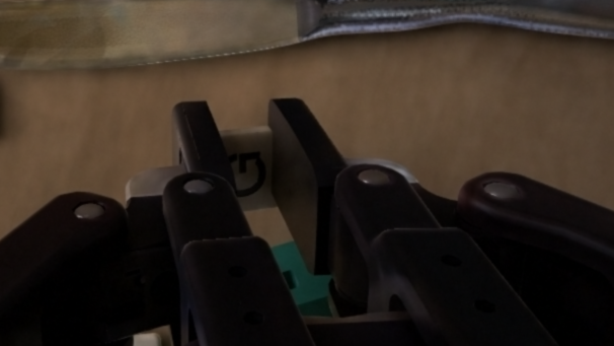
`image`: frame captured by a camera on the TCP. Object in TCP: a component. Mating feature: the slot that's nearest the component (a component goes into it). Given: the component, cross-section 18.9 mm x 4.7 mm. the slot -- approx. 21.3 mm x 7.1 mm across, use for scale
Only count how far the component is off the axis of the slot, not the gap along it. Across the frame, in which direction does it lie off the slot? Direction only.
right
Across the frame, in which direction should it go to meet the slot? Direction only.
left
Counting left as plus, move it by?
2.0 mm
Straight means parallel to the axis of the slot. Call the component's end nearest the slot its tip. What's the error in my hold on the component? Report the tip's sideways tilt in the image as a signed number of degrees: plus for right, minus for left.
-13°
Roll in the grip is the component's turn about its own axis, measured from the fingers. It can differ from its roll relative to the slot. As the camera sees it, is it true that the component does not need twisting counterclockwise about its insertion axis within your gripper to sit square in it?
Yes
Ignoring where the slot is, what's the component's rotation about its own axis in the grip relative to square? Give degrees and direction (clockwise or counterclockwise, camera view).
7° counterclockwise
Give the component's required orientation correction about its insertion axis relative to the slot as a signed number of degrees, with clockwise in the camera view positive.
5°
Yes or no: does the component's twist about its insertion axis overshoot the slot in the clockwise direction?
No
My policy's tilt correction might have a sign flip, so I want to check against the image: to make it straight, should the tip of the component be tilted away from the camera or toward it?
The tip should be tilted away from the camera.
